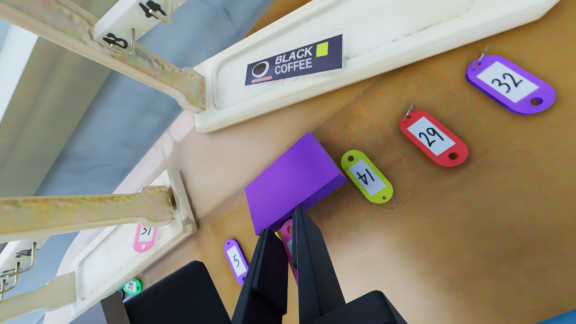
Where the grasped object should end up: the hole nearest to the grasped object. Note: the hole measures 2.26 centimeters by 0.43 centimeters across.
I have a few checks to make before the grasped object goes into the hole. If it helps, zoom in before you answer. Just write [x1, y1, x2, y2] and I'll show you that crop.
[220, 170, 320, 270]
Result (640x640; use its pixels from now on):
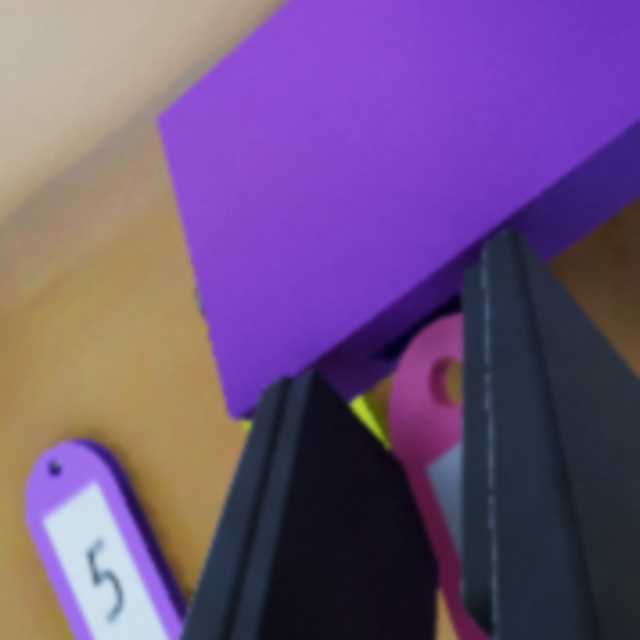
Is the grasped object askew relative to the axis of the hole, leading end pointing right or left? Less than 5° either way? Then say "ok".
ok
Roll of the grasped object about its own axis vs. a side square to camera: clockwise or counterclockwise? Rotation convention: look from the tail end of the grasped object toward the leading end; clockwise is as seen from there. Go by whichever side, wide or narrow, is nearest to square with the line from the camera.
Counterclockwise
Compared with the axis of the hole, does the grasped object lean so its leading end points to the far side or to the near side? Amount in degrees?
1° to the near side
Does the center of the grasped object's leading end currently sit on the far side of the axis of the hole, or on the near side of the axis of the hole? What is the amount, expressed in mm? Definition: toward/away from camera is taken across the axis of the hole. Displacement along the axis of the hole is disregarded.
1.0 mm to the near side
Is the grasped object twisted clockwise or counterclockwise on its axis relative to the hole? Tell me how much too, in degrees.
5° counterclockwise
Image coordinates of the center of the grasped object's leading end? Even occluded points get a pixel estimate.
(433, 327)
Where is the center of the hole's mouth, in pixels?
(448, 309)
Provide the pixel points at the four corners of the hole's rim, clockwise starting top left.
(366, 359), (511, 253), (532, 259), (389, 362)
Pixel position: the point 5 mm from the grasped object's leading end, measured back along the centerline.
(450, 369)
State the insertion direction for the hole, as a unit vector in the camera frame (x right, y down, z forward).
[-0.35, -0.70, 0.62]
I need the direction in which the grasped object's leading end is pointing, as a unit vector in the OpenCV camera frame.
[-0.38, -0.71, 0.60]
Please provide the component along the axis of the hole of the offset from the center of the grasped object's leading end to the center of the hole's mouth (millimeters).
1.6
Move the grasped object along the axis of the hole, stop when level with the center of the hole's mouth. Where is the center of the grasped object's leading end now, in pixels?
(428, 314)
